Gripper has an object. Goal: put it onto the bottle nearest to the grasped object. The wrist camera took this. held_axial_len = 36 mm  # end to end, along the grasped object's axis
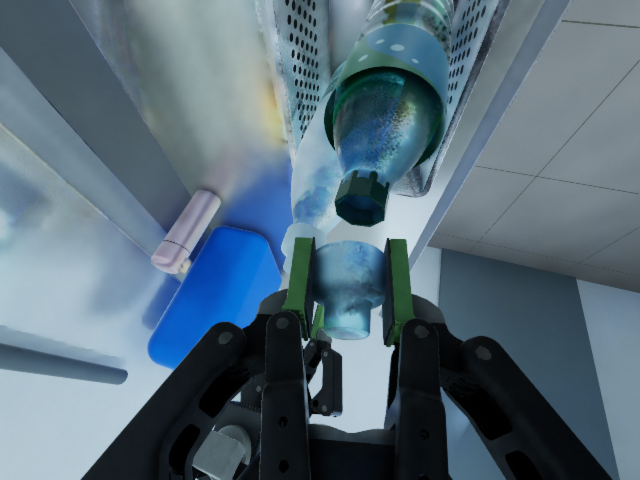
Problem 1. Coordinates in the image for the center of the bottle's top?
[359, 211]

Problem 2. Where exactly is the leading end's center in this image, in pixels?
[349, 258]

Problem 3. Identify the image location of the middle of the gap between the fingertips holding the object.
[348, 255]

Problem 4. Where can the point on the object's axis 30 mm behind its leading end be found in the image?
[346, 321]

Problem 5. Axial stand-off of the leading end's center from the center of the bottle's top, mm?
32.4 mm

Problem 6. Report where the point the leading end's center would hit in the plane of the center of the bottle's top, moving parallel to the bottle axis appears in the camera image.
[362, 206]

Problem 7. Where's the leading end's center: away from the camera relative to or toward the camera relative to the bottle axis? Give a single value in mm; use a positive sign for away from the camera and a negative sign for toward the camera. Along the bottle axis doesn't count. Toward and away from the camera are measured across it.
-4.1

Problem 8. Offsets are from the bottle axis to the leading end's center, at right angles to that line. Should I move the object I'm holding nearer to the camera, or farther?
I should move it farther.

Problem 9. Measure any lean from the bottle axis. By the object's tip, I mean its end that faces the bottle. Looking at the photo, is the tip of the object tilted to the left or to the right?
To the left.

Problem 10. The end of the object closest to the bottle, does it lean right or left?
It leans left.

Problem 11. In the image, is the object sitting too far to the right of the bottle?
Yes

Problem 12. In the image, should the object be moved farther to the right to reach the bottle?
No

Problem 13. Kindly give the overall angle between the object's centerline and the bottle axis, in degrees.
11 degrees
